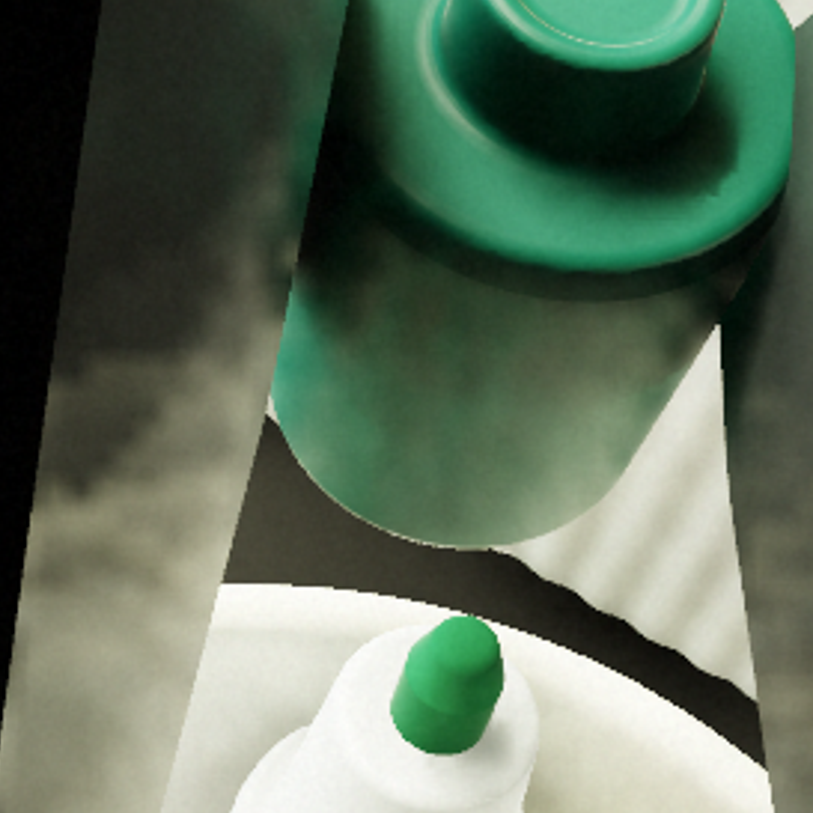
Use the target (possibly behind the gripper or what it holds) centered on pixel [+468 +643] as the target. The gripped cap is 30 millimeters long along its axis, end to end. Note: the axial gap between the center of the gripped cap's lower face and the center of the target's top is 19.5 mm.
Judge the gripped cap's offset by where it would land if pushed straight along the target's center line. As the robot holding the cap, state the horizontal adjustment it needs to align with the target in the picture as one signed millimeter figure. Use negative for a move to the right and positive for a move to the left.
-5.5 mm
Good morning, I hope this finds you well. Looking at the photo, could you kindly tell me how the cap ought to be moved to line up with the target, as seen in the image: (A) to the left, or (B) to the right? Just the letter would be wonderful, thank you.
B
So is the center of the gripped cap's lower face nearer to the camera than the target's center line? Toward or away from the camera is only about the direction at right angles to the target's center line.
no
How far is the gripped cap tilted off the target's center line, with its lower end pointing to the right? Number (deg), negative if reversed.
3
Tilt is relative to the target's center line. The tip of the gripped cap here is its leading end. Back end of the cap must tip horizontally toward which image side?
Right
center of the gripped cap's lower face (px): (458, 385)
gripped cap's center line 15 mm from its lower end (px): (518, 191)
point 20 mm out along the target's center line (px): (565, 447)
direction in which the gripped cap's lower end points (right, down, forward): [-0.22, 0.57, 0.79]
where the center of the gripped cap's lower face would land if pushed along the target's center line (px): (375, 582)
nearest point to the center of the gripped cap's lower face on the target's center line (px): (562, 453)
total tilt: 3 degrees
